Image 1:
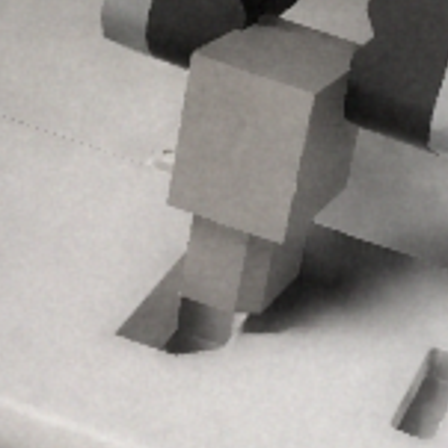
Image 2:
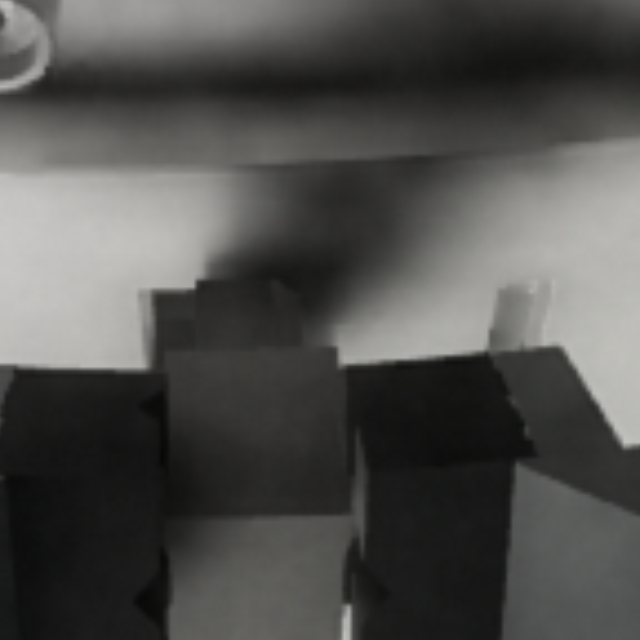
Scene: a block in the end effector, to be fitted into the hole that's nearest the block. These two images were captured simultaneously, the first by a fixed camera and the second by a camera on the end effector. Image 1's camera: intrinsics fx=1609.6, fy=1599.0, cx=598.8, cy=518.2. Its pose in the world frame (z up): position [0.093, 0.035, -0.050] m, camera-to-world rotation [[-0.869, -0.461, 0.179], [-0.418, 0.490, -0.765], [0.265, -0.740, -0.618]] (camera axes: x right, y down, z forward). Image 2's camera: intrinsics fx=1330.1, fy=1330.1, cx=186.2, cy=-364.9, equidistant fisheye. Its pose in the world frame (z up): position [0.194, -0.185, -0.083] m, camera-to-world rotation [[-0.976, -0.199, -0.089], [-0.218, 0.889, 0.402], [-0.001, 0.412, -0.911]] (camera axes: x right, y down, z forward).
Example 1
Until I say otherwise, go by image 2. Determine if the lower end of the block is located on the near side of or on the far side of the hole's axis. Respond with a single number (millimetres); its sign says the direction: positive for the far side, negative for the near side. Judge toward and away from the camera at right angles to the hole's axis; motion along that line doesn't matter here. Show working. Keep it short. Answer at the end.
Image 2: leading end at (247, 349), hole at (203, 354)
Image 1: leading end at (243, 281), hole at (195, 305)
Let g be the gap along the axis, d the offset away from image 2's camera, and s the offset to the right in image 2
s ≈ 3.6 mm
In image 2 it looks -0.4 mm out along the axis: 0.82 g + 0.57 d - 0.01 s = -0.4
In image 1 it looks 3.4 mm out along the axis: 0.83 g - 0.54 d - 0.17 s = 3.4
Solving: g = 2.3 mm, d = -3.9 mm
Answer: -3.9
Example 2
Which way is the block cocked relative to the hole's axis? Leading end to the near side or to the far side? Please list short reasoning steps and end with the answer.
Leading end at (247, 349)
20 mm back along its center line: (252, 539)
If it were straight, that would be at (255, 560)
The difference has a component of 18.6 px to the near side
At about 5.74 px/mm, that's 18.6 / 5.74 = 3.2 mm
Its back end leans asin(3.2 / 20) = 9° that way, so its leading end points to the far side
Answer: far side
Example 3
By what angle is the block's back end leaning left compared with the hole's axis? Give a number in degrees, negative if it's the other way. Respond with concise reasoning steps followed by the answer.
Leading end at (247, 349)
20 mm back along its center line: (252, 539)
If it were straight, that would be at (255, 560)
The difference has a component of 2.2 px left
At about 14.08 px/mm, that's 2.2 / 14.08 = 0.2 mm
Its back end leans asin(0.2 / 20) = 1° that way, so its leading end points right
Answer: 1
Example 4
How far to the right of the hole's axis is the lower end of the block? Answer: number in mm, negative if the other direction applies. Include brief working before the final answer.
Leading end at (247, 349), hole at (203, 354)
Gap along the axis ≈ 2.3 mm
Pushed straight in, it lands at (246, 327)
Its miss has a component of 43.2 px right
Scale that way ≈ 11.94 px/mm
Offset = 43.2 / 11.94 = 3.6 mm
Answer: 3.6
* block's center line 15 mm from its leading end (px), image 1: (269, 152)
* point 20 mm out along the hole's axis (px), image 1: (217, 141)
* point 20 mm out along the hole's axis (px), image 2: (205, 557)
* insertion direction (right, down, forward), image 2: [0.00, -0.41, 0.91]
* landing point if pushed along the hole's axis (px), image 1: (241, 299)
